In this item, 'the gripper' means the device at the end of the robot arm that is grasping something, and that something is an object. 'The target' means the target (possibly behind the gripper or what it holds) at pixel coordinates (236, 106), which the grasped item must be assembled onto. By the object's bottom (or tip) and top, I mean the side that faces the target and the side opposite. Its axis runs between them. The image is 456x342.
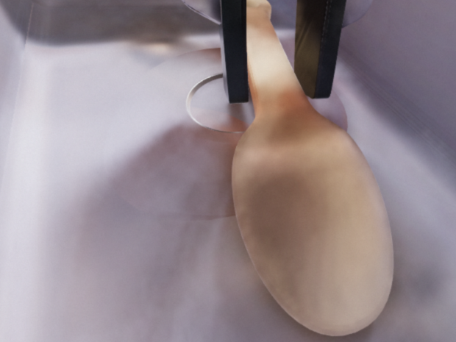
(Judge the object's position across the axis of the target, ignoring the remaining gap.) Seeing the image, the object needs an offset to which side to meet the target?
The left
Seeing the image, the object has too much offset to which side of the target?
The right
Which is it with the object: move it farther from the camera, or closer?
Move it closer to the camera, 10.6 mm.
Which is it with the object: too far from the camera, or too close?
Too far from the camera, 10.6 mm.
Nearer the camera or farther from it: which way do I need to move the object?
Nearer the camera.
